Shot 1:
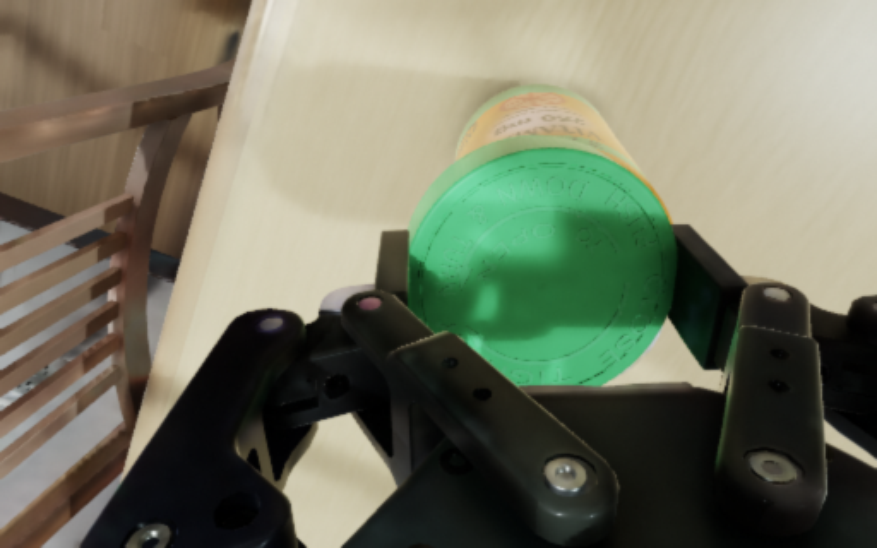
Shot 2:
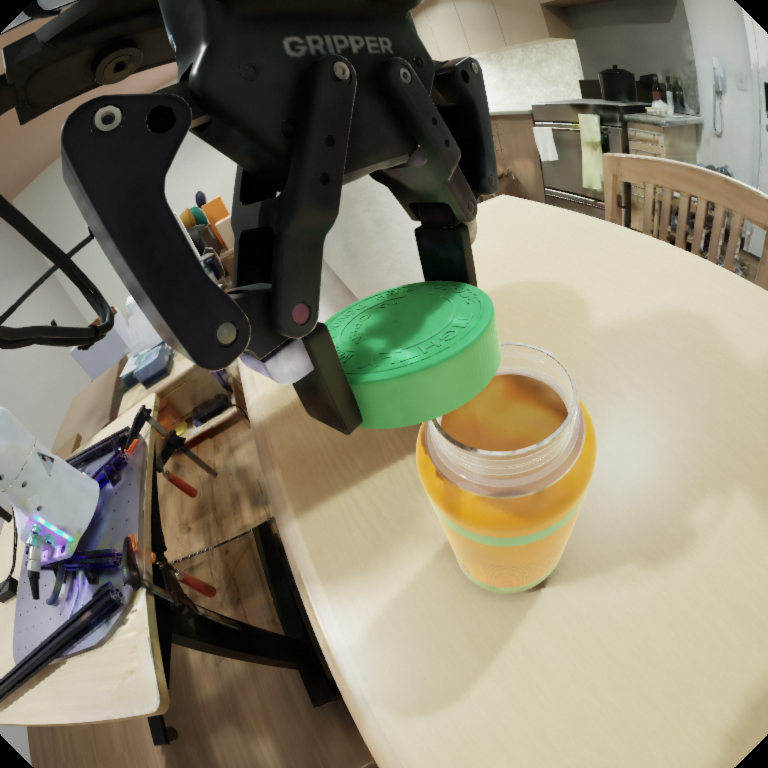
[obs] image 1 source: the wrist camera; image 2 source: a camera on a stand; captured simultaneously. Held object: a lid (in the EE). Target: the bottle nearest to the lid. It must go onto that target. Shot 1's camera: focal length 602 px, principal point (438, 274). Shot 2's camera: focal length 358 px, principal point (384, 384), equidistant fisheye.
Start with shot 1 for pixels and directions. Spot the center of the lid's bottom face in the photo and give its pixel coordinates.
(528, 262)
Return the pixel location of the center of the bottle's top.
(570, 316)
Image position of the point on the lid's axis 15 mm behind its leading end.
(539, 282)
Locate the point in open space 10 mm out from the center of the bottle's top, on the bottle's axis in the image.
(575, 332)
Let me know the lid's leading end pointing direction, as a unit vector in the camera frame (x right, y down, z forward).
[-0.05, -0.37, 0.93]
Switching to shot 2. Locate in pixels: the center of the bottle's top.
(502, 390)
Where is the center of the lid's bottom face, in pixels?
(407, 362)
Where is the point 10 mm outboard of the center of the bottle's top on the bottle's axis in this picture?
(500, 372)
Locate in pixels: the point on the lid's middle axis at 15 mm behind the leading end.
(396, 328)
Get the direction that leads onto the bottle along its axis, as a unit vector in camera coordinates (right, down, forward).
[0.30, 0.69, 0.66]
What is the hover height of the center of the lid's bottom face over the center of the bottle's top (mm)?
21.0 mm
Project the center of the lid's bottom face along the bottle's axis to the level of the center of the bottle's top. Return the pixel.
(420, 399)
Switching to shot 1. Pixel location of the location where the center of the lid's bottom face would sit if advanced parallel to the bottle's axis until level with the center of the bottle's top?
(523, 233)
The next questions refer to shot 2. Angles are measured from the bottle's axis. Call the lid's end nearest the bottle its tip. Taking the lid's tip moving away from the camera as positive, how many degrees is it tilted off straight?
-8°
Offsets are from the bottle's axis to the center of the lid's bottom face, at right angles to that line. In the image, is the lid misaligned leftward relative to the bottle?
Yes
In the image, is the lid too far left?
Yes
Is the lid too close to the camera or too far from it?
Too far
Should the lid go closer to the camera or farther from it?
Closer
